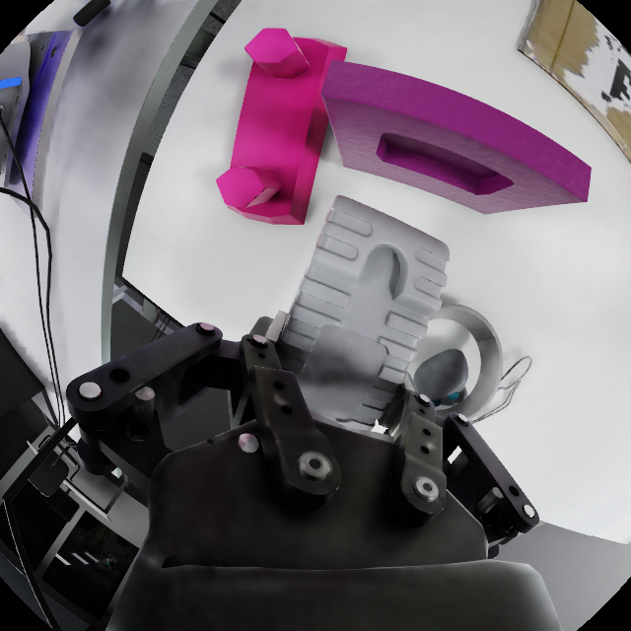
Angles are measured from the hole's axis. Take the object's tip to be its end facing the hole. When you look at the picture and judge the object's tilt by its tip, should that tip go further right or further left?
The tip should go further left.

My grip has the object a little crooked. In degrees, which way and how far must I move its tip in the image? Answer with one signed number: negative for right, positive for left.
7°

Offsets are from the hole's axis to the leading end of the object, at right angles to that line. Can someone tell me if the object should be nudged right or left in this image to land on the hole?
It should be nudged right.
